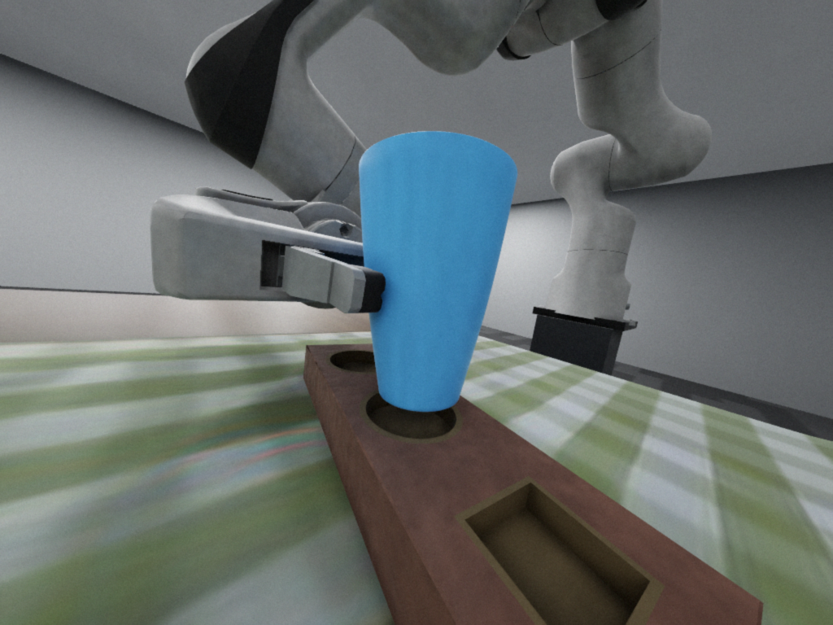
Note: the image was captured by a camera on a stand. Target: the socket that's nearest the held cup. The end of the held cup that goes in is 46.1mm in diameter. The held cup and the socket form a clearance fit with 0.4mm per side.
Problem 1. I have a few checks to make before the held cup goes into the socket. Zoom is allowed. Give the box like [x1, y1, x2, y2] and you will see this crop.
[210, 150, 580, 520]
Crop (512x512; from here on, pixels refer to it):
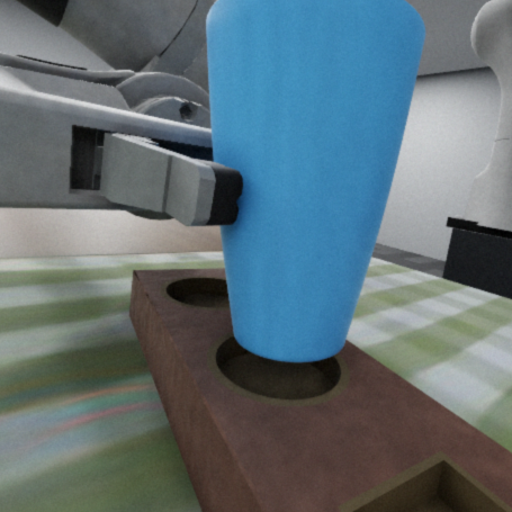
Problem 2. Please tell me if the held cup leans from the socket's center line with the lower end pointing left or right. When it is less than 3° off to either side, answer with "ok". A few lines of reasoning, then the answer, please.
Lower end at [288, 337]
50 mm back along its center line: [299, 209]
If it were straight, that would be at [308, 210]
The difference has a component of 8.9 px left
At about 2.69 px/mm, that's 8.9 / 2.69 = 3.3 mm
Its top leans asin(3.3 / 50) = 4° that way, so its lower end points right
Answer: right
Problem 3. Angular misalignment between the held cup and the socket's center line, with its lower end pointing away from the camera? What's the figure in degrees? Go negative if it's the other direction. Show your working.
If it were straight, the held cup would be seen about 65° from end-on
It's seen about 67° from end-on
Its top leans 67 - 65 = 2° farther from the camera, so its lower end points closer to the camera
Answer: -2
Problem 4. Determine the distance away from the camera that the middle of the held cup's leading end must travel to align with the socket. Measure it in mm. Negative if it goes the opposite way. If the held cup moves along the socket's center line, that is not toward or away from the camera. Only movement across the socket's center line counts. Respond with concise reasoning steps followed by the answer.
Lower end at [288, 337], socket at [278, 359]
Gap along the axis ≈ 6.7 mm
Pushed straight in, it lands at [286, 353]
Its miss has a component of 6.4 px farther from the camera
Scale that way ≈ 1.33 px/mm
Offset = 6.4 / 1.33 = 4.8 mm
Answer: -4.8
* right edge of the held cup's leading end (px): [343, 343]
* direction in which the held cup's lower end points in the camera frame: [-0.08, 0.99, 0.08]
